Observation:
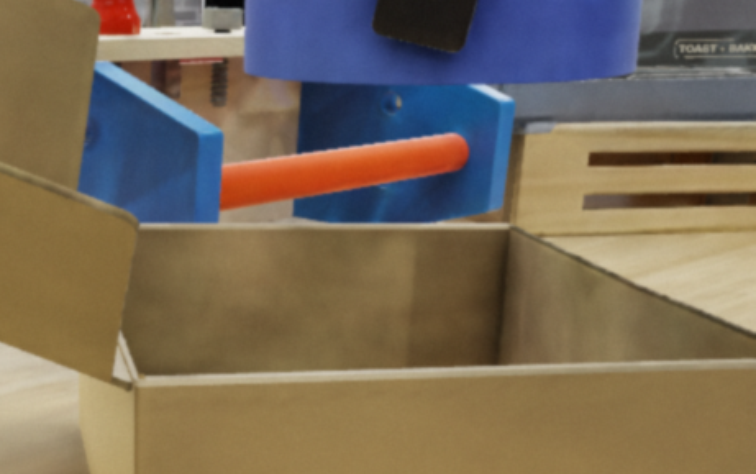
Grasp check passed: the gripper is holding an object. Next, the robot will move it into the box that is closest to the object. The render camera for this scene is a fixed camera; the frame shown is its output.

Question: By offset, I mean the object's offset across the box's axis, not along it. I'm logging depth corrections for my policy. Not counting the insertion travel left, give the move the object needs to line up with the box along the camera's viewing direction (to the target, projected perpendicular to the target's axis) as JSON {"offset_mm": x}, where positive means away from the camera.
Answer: {"offset_mm": -26.1}

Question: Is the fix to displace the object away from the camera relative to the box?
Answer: No

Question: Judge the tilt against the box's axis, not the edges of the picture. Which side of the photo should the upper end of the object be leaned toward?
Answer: The right.

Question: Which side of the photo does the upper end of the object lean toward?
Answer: The left.

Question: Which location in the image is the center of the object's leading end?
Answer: (434, 69)

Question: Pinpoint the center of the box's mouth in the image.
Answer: (360, 285)

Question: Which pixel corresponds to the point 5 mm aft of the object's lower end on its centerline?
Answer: (435, 50)

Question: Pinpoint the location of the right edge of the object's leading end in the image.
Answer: (635, 68)

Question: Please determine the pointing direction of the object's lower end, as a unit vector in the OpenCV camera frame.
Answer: [0.02, 0.95, 0.30]

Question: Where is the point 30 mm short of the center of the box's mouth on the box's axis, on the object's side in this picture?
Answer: (369, 172)

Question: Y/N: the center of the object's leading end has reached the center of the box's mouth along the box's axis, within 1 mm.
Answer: No

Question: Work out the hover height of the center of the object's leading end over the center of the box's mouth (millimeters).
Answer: 55.0

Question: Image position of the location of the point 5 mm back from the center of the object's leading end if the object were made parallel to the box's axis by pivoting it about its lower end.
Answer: (436, 50)

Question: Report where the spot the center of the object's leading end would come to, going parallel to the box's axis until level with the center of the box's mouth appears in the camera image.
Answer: (416, 268)

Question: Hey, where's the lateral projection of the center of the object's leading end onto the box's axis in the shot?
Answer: (377, 74)
